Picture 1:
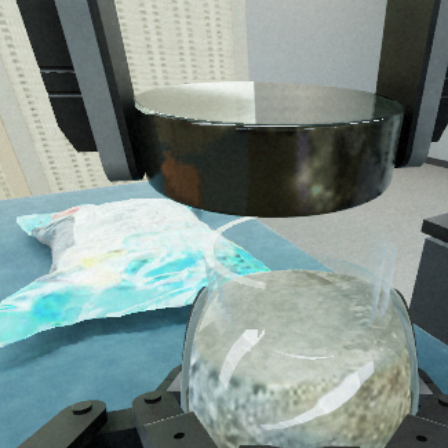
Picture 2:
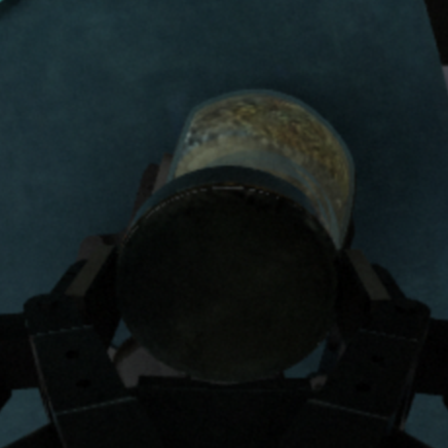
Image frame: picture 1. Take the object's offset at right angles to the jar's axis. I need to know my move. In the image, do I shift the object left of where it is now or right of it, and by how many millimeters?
Right of it, 8.2 mm
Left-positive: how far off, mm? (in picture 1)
8.2 mm
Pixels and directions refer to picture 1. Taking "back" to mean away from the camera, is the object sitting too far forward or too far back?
too far forward
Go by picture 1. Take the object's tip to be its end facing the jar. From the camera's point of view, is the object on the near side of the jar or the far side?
The near side.
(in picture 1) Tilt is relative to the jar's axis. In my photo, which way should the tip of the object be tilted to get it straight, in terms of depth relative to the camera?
Toward the camera
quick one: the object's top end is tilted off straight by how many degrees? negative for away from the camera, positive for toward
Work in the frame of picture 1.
+5°
